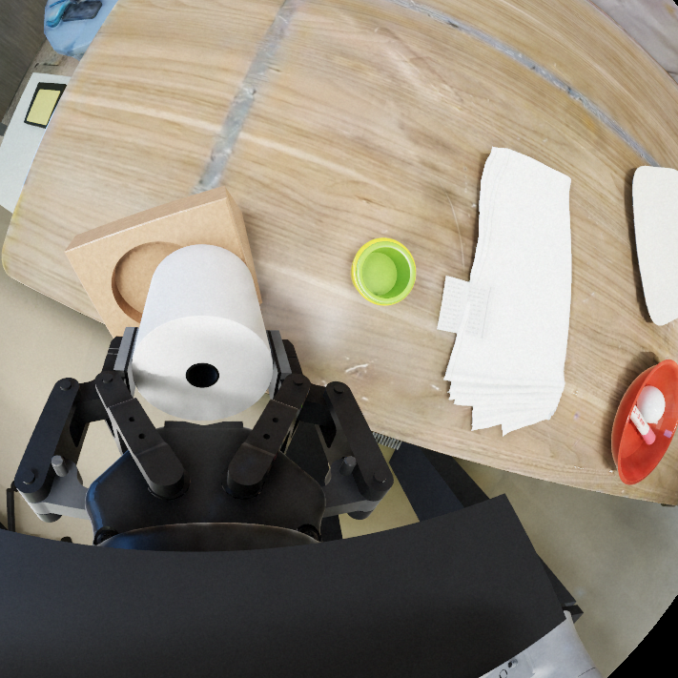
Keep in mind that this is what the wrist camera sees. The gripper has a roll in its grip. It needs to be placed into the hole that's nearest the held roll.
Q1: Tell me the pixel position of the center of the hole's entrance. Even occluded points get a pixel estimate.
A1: (161, 288)

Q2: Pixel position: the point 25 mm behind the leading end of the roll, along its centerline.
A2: (202, 312)

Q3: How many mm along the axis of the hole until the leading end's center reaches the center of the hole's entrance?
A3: 4.9 mm

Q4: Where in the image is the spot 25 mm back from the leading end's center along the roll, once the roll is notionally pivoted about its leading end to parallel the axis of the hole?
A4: (202, 314)

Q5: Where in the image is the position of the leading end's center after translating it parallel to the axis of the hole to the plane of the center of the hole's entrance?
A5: (202, 288)

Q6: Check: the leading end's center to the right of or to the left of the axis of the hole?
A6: Right

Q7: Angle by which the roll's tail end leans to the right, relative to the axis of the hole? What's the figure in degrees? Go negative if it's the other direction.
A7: -0.6

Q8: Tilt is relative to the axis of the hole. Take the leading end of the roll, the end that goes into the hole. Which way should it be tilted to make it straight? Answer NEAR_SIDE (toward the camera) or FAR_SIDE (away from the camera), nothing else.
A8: NEAR_SIDE

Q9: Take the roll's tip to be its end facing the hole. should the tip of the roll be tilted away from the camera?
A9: no

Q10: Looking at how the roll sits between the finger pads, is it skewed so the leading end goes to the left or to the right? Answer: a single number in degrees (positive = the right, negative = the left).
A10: 0.0
